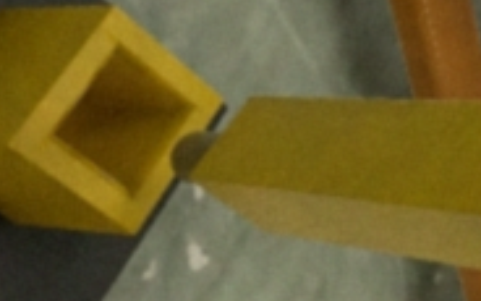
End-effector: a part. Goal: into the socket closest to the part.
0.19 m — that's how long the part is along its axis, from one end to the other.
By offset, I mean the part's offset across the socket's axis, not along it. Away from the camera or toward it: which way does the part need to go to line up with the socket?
toward
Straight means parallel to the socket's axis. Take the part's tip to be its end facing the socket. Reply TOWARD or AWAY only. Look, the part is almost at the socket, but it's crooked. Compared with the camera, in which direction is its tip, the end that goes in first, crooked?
AWAY
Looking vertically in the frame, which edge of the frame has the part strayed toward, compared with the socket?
The bottom edge
